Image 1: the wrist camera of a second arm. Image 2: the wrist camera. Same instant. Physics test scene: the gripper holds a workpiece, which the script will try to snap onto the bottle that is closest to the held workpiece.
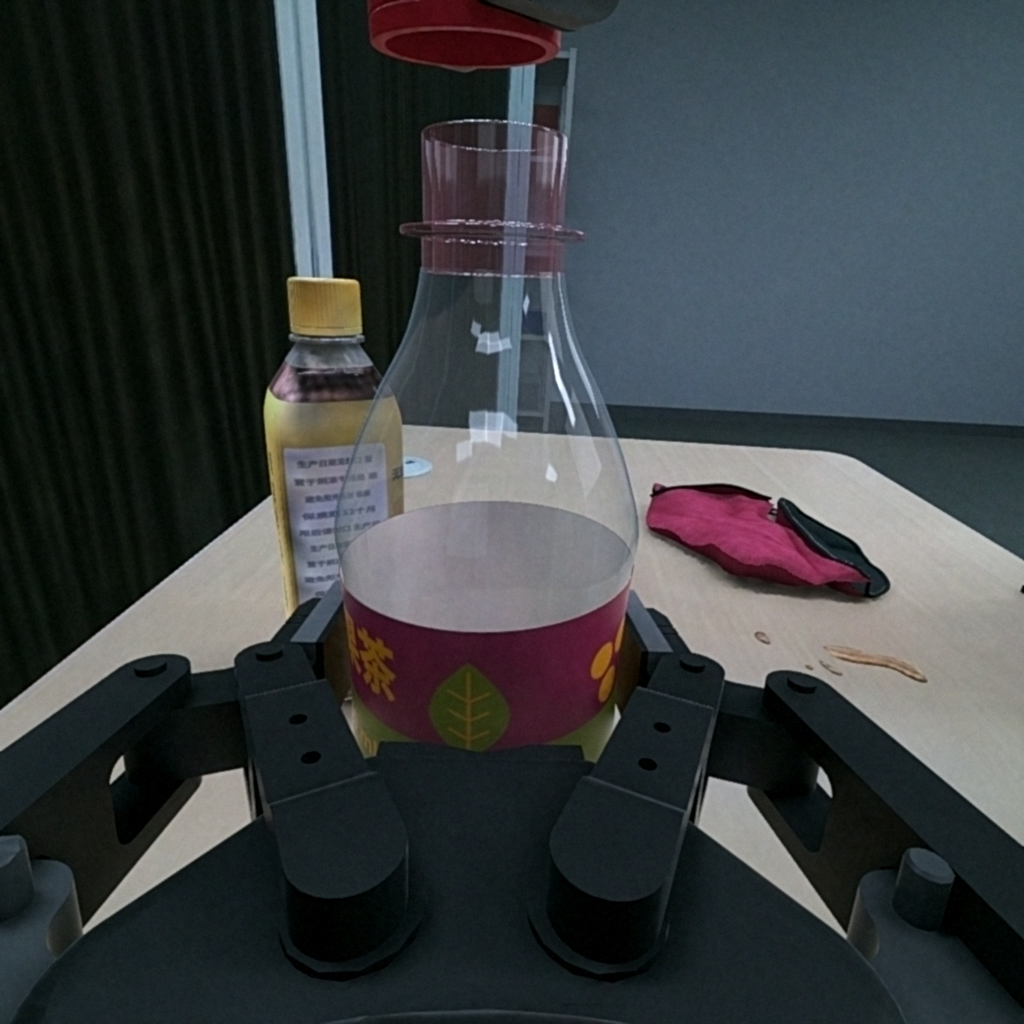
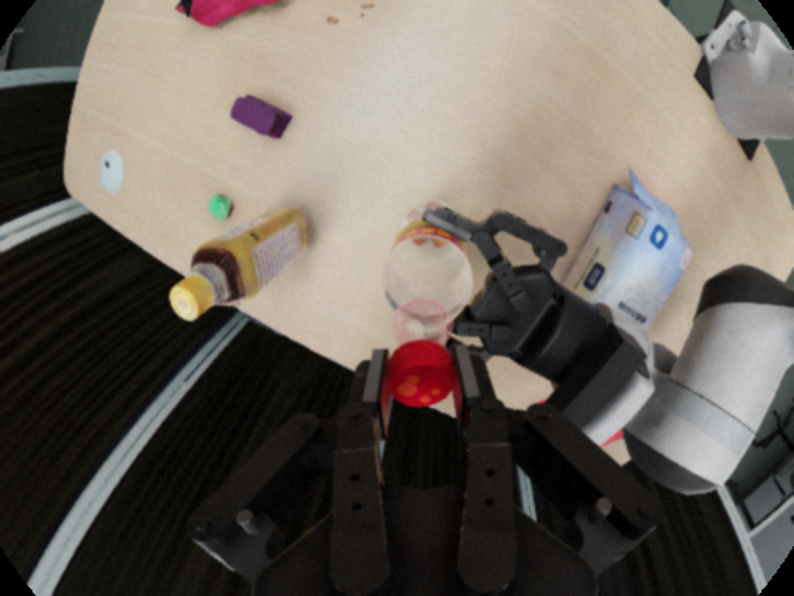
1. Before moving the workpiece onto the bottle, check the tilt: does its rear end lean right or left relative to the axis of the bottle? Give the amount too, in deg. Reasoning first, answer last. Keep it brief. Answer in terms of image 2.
Leading end at (420, 363)
10 mm back along its center line: (421, 378)
If it were straight, that would be at (419, 377)
The difference has a component of 1.9 px right
At about 2.21 px/mm, that's 1.9 / 2.21 = 0.9 mm
Its rear end leans asin(0.9 / 10) = 5° that way, so its leading end points left
=> 5° right
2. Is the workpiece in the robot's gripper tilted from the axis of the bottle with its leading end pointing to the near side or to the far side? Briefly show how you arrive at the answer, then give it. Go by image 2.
If it were straight, the workpiece would be seen about 39° from end-on
It's seen about 43° from end-on
Its rear end leans 43 - 39 = 4° to the far side, so its leading end points to the near side
=> Near side
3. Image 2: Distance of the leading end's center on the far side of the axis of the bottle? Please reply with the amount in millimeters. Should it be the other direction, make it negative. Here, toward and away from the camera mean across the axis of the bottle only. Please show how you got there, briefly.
Image 2: leading end at (420, 363), bottle at (421, 341)
Image 1: leading end at (466, 50), bottle at (495, 136)
Let g be the gap along the axis, d the offset away from image 2's camera, and s the offset to the right in image 2
s ≈ 0.4 mm
In image 2 it looks 10.8 mm out along the axis: 0.57 g + 0.82 d = 10.8
In image 1 it looks 11.1 mm out along the axis: 0.98 g + 0.07 d + 0.17 s = 11.1
Solving: g = 10.9 mm, d = 5.6 mm
=> 5.6
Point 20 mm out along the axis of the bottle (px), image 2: (419, 366)
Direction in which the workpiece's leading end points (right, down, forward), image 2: [0.02, -0.51, 0.86]
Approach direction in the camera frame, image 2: [0.10, -0.45, 0.89]
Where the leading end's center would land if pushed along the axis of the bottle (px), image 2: (421, 350)
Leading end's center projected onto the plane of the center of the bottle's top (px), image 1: (465, 131)
